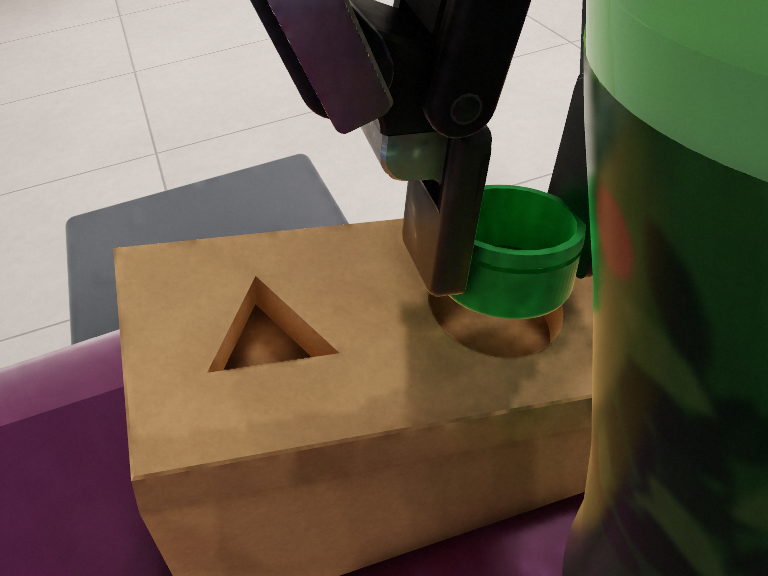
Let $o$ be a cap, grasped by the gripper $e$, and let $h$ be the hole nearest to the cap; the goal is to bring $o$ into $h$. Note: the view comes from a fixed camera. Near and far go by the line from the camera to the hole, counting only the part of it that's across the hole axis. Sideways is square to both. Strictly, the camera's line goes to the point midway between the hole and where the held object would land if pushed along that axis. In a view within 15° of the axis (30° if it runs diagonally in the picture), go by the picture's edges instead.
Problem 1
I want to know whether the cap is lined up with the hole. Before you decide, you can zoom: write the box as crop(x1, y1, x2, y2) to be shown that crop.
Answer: crop(350, 190, 630, 470)
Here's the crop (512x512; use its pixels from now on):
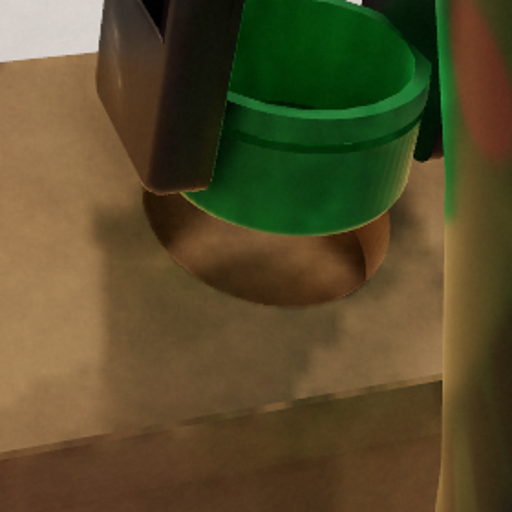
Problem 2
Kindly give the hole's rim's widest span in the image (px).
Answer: 255 px
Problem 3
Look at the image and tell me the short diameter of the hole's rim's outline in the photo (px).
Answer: 187 px
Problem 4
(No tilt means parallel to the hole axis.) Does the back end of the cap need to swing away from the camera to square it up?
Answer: No
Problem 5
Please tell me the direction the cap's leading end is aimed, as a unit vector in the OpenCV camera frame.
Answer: [-0.04, 0.82, 0.56]
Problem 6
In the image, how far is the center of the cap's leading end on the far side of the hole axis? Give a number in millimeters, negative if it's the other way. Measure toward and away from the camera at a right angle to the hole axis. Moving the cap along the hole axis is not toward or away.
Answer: 0.1
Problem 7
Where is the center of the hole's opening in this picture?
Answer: (266, 202)
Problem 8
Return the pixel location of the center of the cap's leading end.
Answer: (279, 171)
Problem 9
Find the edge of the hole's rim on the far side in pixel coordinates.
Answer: (298, 119)
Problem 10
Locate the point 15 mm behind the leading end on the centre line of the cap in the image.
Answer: (297, 61)
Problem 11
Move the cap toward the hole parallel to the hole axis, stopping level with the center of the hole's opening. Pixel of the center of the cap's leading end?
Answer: (267, 202)
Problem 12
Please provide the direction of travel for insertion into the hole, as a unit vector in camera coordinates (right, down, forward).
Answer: [-0.13, 0.64, 0.76]
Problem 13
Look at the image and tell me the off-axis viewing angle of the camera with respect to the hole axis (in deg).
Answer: 42 degrees
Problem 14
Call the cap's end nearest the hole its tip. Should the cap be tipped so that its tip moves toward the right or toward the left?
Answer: Its tip should move toward the left.
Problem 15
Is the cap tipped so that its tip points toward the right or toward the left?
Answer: Its tip points toward the right.
